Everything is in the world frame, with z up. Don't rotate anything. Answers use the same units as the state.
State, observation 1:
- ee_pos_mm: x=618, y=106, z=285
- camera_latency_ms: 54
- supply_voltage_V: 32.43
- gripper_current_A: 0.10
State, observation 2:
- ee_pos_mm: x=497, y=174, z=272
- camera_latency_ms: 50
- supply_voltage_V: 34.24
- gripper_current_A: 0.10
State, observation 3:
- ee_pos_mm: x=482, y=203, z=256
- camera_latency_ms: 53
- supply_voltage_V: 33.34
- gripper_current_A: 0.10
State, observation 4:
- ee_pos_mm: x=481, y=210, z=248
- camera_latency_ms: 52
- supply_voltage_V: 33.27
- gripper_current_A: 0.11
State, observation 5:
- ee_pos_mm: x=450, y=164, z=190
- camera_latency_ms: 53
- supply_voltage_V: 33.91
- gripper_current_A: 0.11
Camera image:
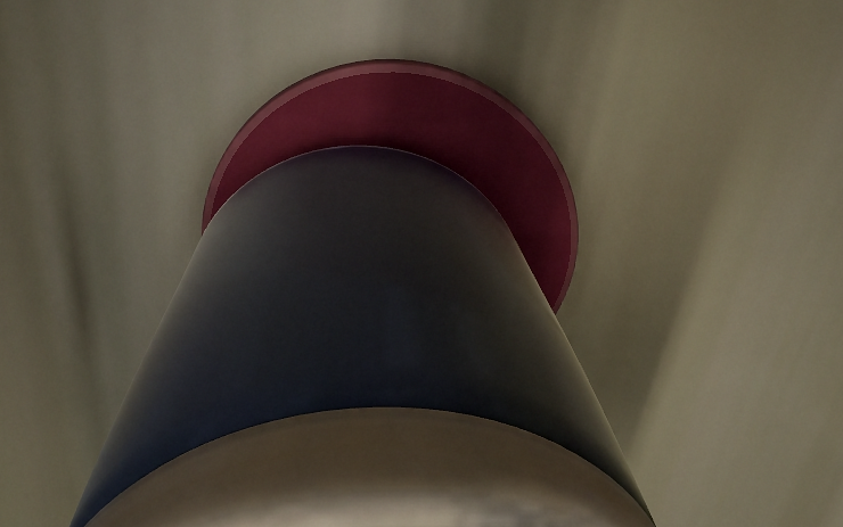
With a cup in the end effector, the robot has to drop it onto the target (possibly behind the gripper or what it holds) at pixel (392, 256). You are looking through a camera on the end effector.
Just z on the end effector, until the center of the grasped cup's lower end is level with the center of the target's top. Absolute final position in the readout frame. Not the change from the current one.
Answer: x=450, y=164, z=181
